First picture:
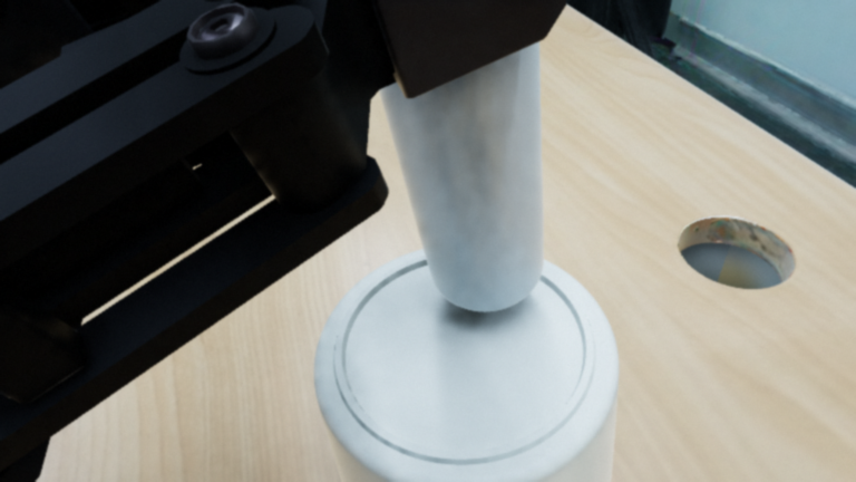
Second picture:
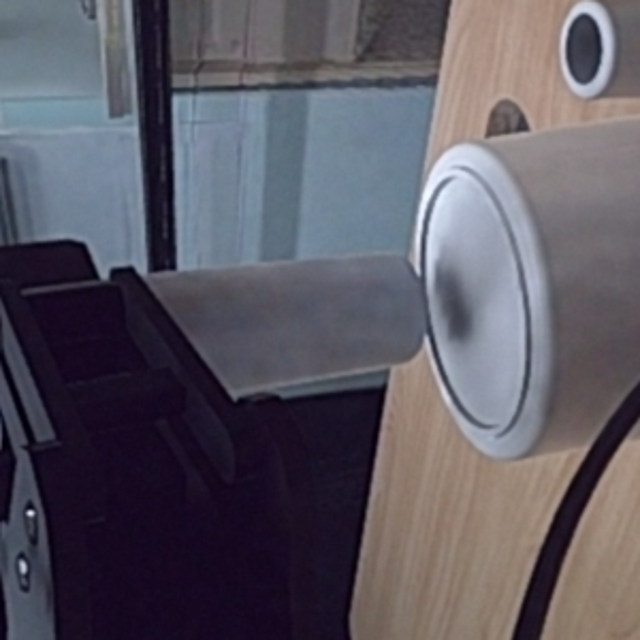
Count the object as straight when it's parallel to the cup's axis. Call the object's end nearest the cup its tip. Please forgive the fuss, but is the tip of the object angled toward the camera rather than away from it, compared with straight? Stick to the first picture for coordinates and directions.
No
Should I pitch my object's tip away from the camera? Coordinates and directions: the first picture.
No.
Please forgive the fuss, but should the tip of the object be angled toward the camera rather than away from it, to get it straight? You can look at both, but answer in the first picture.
Yes
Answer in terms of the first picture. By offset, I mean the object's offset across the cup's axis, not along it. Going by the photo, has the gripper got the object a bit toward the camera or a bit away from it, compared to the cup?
A bit away from the camera, 11.5 mm.
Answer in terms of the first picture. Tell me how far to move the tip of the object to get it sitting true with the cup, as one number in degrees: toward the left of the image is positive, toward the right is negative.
4°
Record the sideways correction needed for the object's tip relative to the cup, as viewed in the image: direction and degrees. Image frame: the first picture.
Left, 4°
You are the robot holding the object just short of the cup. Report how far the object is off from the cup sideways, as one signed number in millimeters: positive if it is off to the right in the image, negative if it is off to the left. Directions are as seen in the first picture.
+6.4 mm
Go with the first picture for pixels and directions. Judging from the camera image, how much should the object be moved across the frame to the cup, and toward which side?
6.4 mm toward the left
